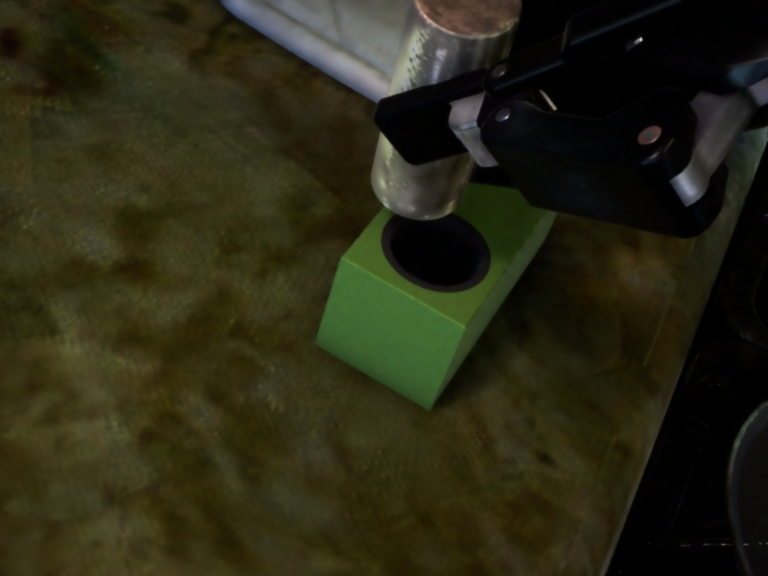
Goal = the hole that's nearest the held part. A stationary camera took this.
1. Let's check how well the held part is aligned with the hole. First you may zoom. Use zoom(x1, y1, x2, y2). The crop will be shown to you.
zoom(230, 0, 650, 420)
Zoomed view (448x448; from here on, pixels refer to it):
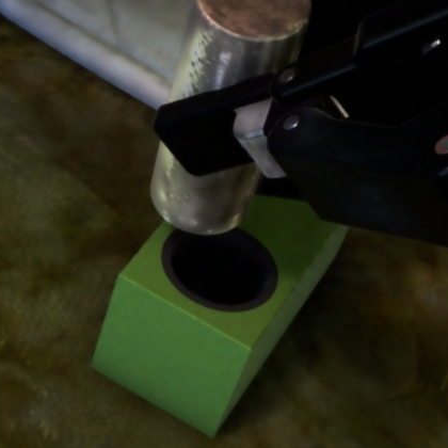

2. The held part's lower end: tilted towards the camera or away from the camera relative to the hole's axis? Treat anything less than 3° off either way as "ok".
away

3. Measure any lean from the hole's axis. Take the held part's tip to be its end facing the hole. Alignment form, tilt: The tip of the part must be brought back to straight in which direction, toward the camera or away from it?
The tip must be brought back 8° toward the camera.

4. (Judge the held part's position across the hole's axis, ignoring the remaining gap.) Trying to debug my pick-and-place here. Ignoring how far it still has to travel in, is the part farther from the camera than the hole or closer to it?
Farther

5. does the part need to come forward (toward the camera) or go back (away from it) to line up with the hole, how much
forward, 1.3 mm

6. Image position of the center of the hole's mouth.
(220, 265)

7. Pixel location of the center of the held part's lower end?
(200, 195)

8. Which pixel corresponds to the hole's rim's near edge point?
(207, 300)

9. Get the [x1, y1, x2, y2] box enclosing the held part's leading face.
[150, 156, 249, 236]

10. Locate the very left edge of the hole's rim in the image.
(171, 247)

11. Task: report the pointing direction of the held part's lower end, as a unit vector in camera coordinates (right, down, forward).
[-0.15, 0.56, 0.82]

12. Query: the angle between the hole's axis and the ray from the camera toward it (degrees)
45

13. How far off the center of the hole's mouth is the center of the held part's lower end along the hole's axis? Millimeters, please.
23.0 mm

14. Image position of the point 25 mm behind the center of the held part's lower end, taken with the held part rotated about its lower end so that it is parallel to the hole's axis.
(221, 133)

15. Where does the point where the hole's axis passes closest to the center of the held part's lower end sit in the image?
(240, 213)

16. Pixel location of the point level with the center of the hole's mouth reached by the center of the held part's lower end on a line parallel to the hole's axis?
(181, 248)
